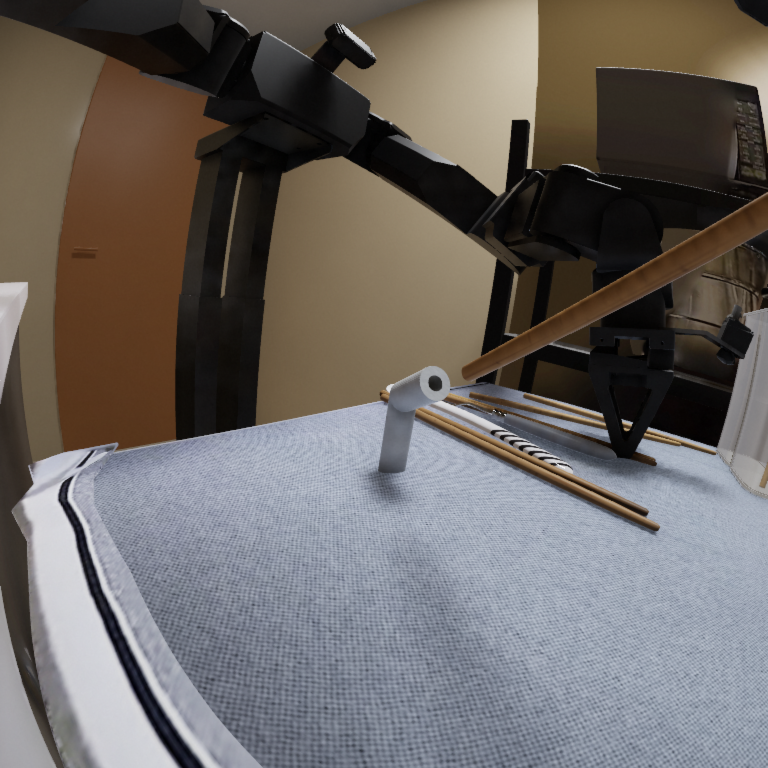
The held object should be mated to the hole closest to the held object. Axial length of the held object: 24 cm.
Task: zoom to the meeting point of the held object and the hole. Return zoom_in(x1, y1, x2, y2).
zoom_in(400, 320, 540, 460)
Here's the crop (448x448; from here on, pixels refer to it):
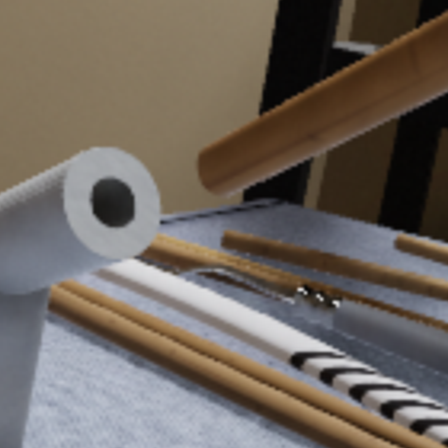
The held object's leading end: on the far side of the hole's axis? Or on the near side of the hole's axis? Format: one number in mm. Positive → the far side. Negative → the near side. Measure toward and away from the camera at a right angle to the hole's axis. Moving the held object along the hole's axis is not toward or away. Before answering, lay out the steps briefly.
Leading end at [216, 172], hole at [113, 202]
Gap along the axis ≈ 28.6 mm
Pushed straight in, it lands at [90, 222]
Its miss has a component of 28.4 px to the near side
Scale that way ≈ 6.06 px/mm
Offset = 28.4 / 6.06 = 4.7 mm
=> -4.7
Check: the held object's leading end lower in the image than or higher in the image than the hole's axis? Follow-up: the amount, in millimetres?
1.4 mm lower
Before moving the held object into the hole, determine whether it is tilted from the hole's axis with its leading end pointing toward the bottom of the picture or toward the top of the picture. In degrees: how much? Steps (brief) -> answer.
Leading end at [216, 172]
30 mm back along its center line: [393, 81]
If it were straight, that would be at [395, 98]
The difference has a component of 17.0 px toward the top of the picture
At about 10.28 px/mm, that's 17.0 / 10.28 = 1.7 mm
Its tail end leans asin(1.7 / 30) = 3° that way, so its leading end points toward the bottom of the picture
=> 3 deg down
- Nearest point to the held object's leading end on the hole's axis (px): [239, 149]
